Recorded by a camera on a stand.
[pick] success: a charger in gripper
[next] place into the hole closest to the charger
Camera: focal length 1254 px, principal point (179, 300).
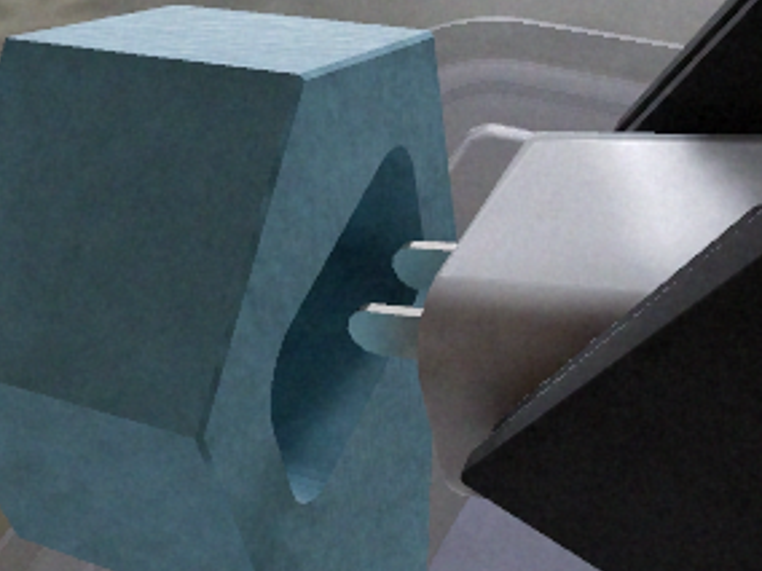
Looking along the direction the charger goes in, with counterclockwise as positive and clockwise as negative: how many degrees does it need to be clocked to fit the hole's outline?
10°
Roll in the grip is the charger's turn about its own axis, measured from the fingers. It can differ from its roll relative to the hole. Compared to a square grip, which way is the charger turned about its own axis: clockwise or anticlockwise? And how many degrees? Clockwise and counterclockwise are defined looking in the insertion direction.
8° clockwise
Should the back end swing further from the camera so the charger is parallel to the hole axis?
Yes
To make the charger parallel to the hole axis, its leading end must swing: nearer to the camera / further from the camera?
Nearer
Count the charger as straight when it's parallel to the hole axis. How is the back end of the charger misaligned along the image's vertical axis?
Tilted up
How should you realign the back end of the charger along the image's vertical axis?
Tilt it down
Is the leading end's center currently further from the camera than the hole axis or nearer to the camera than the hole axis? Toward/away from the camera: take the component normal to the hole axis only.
Nearer
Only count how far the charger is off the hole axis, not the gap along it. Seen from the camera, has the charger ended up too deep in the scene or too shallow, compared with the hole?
Too shallow
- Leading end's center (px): (373, 294)
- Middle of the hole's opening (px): (355, 322)
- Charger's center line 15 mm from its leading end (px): (493, 306)
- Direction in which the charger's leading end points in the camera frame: [-0.81, -0.09, 0.58]
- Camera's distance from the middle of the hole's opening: 15.6 cm
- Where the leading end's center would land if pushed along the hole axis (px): (350, 289)
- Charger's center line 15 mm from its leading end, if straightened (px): (496, 320)
